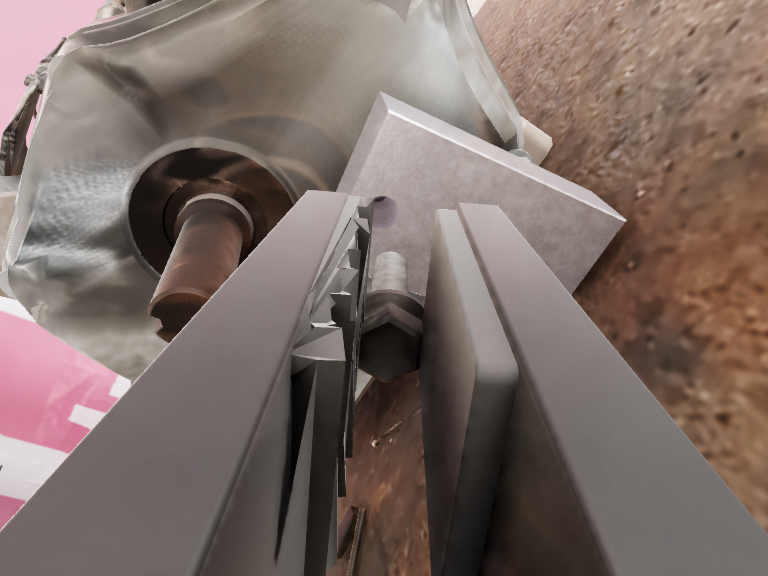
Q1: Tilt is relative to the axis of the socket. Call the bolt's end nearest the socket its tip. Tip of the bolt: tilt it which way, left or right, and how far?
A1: 5° to the left

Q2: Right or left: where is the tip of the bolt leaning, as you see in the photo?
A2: right

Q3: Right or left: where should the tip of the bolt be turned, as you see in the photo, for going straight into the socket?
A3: left

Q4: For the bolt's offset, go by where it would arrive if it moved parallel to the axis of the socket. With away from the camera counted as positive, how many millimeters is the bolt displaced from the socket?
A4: 2.9 mm

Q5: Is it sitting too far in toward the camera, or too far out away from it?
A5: Too far out away from it

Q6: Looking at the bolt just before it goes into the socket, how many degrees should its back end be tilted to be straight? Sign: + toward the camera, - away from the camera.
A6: -9°

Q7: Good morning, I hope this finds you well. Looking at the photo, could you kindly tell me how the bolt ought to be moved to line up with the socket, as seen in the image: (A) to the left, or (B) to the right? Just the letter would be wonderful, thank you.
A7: B

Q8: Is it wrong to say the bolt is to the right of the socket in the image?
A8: Yes

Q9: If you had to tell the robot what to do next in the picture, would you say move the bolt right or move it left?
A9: I'd say move it right.
